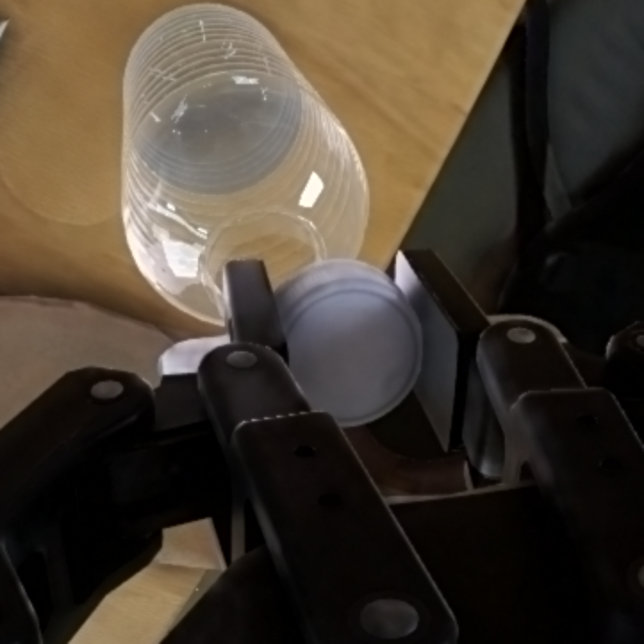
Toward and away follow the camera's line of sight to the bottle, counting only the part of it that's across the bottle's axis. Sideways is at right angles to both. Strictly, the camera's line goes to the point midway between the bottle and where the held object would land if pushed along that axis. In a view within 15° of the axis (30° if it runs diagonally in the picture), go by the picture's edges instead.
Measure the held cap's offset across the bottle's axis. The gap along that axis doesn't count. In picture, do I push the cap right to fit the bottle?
No

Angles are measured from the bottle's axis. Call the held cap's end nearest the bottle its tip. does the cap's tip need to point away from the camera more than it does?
no

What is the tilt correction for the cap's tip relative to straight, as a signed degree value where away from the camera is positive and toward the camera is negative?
-10°

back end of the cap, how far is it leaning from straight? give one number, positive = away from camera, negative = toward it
-10°
